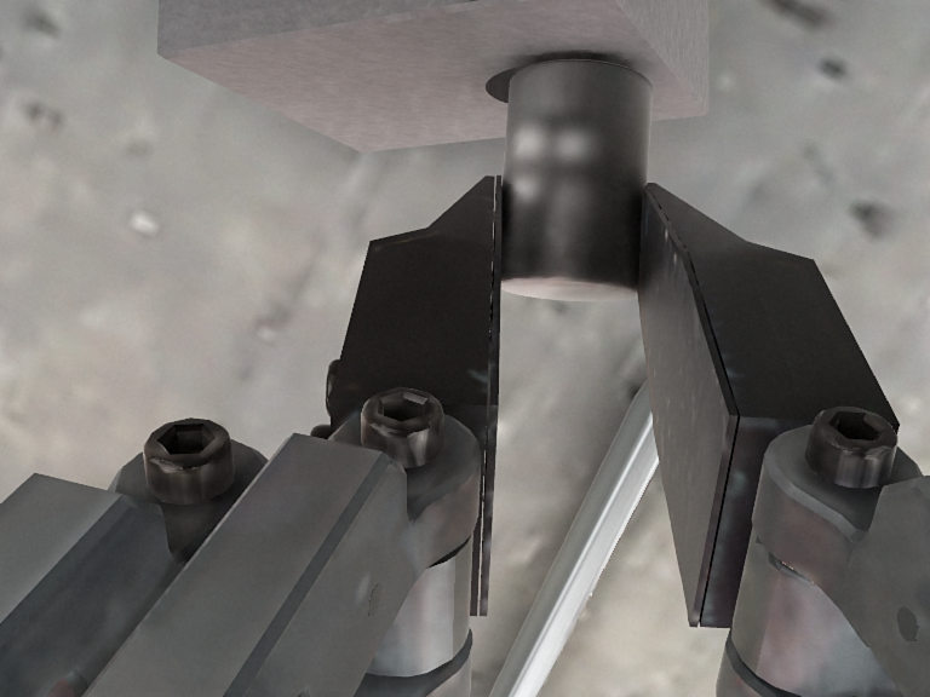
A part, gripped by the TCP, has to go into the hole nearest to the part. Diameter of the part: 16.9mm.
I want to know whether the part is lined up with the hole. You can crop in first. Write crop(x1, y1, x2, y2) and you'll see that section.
crop(340, 0, 750, 410)
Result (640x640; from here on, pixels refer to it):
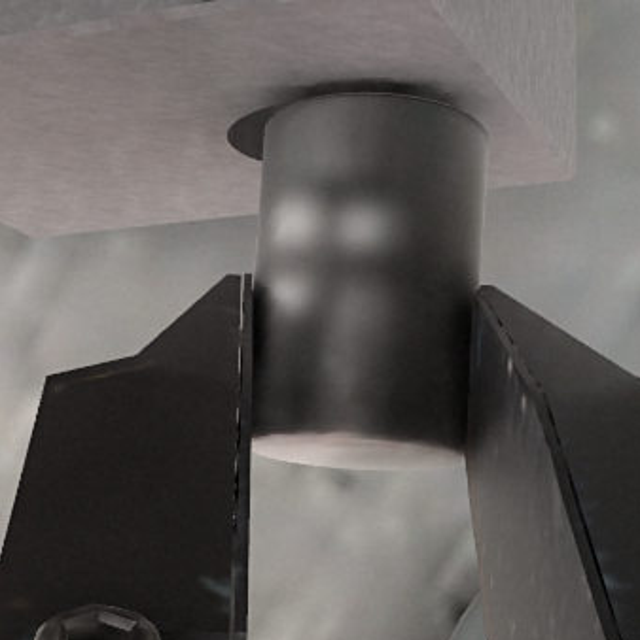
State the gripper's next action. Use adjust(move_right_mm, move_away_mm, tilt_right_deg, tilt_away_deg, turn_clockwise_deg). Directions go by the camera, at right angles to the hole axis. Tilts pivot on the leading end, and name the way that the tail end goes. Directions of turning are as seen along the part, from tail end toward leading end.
adjust(-2.5, 5.6, 4, 1, 0)
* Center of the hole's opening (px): [344, 136]
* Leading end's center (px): [376, 128]
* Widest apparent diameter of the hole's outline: 235 px
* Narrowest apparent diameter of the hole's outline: 73 px
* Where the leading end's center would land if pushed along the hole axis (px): [376, 112]
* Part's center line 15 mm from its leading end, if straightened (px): [376, 322]
